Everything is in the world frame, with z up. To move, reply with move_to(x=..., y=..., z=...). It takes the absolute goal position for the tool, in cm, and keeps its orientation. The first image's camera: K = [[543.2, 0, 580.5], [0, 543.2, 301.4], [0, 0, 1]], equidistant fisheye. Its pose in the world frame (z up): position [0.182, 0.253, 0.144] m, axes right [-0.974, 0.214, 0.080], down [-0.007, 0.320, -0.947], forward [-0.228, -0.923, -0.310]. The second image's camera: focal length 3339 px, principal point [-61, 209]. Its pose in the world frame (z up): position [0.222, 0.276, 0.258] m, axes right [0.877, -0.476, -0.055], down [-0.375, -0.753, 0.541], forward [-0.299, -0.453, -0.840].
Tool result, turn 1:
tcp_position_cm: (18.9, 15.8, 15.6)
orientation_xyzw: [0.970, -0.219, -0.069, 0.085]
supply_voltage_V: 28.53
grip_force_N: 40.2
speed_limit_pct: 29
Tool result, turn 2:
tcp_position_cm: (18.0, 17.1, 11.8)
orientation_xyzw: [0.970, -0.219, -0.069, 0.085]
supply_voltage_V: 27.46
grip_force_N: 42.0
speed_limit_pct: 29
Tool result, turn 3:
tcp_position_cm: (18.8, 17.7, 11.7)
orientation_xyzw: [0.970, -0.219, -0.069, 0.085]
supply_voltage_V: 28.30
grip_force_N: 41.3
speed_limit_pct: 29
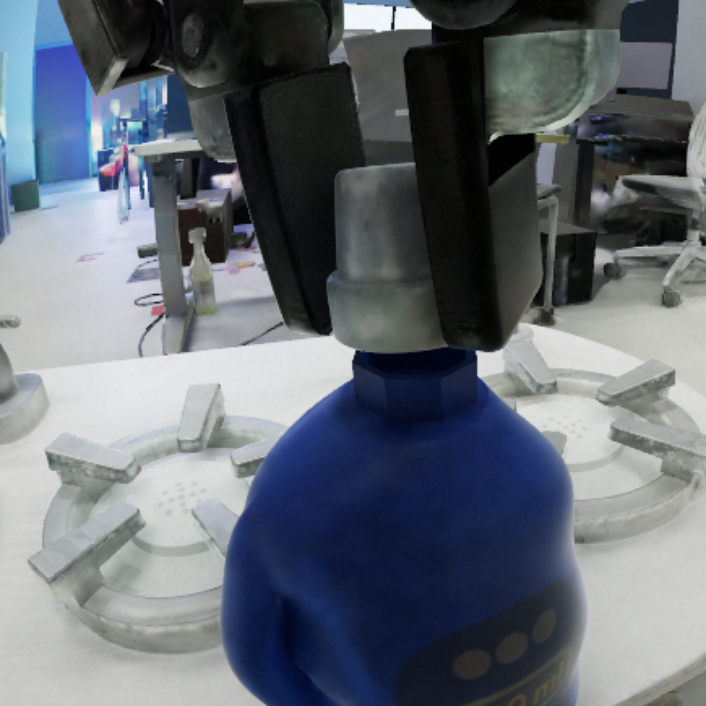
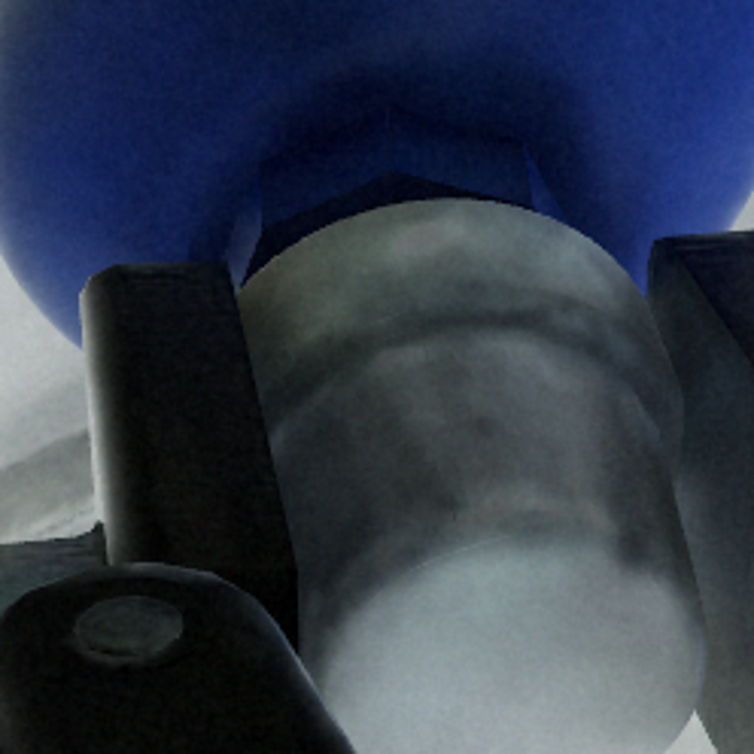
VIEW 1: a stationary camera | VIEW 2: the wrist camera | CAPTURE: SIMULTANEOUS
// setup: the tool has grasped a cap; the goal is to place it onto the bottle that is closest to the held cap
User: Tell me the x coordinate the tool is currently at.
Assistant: 18.8
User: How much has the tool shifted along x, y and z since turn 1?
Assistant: (-0.1, 1.9, -3.9)
